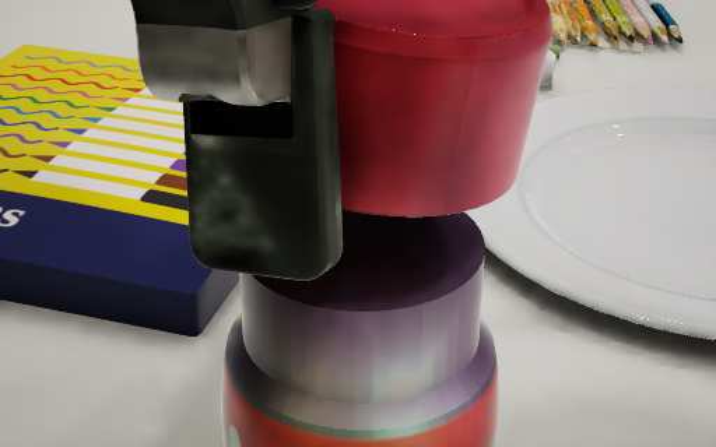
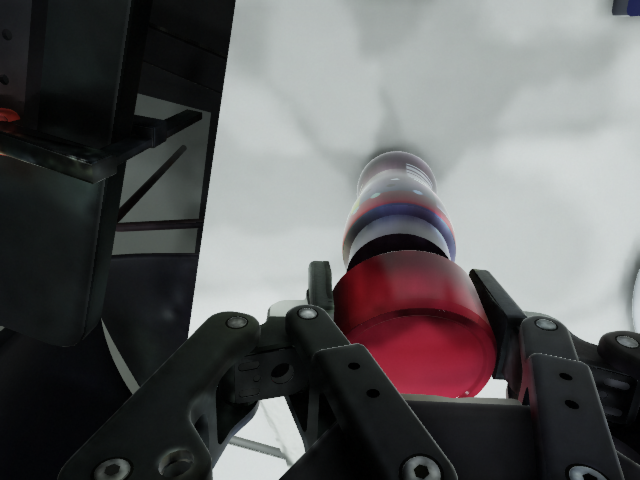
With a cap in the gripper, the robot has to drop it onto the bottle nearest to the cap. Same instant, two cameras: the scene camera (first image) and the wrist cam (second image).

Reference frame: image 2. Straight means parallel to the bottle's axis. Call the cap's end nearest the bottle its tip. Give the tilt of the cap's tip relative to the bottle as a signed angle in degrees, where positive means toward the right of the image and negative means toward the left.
-4°
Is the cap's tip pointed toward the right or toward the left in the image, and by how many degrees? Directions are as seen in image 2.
Toward the left, 4°
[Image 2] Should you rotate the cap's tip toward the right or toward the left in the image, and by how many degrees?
Toward the right, 4°
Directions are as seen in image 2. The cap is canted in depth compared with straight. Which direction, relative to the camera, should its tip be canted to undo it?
Away from the camera
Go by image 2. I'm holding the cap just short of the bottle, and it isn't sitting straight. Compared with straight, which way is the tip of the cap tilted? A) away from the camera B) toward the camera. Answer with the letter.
B
